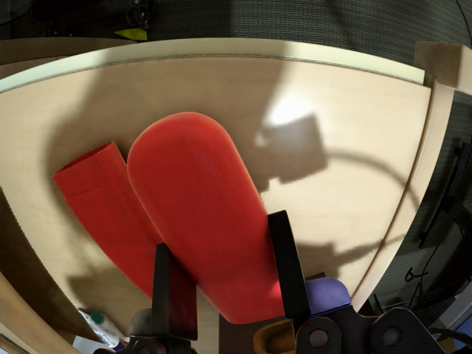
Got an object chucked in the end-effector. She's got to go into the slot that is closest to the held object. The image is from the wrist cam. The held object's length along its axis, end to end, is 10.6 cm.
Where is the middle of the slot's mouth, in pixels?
[293, 334]
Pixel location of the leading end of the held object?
[261, 305]
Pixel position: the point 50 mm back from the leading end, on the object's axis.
[228, 250]
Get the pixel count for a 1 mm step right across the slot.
1.6
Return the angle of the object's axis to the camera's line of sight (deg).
30.4°
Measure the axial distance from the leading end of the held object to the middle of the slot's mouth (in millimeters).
30.2 mm
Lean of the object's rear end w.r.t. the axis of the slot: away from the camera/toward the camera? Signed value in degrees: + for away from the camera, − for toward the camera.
-2.1
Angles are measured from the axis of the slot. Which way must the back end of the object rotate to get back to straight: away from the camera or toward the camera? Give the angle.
Away from the camera, 2.1°
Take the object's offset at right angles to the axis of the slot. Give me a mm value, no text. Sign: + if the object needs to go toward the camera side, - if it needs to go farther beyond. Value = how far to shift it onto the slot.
12.9
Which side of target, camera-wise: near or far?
Far.
